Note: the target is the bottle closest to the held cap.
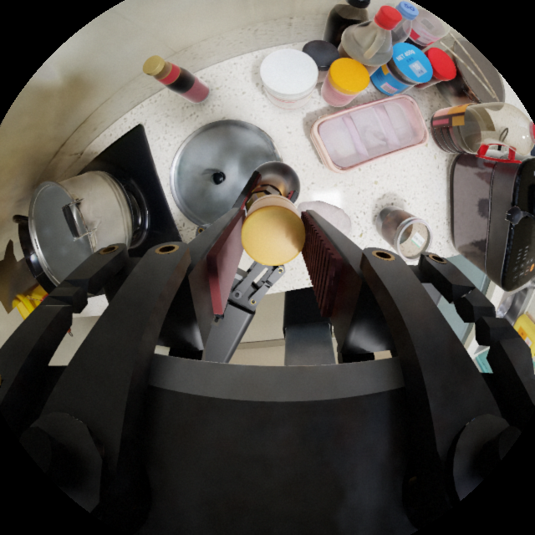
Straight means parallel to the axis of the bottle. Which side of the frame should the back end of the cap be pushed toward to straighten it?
Left

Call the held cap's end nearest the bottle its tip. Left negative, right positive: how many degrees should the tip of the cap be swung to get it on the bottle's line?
4°

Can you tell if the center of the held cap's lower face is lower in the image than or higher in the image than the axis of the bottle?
lower

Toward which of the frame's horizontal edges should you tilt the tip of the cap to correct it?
Toward the bottom edge

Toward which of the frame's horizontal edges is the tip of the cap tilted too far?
Toward the top edge
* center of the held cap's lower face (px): (273, 218)
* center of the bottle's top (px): (262, 207)
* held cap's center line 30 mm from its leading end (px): (273, 236)
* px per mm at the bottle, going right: 1.3

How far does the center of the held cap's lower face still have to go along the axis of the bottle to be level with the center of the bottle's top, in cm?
Hard to tell when looking along the axis: roughly 1.60 to 3.30 cm. A side view would help.
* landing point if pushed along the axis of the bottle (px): (275, 209)
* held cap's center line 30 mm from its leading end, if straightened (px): (268, 234)
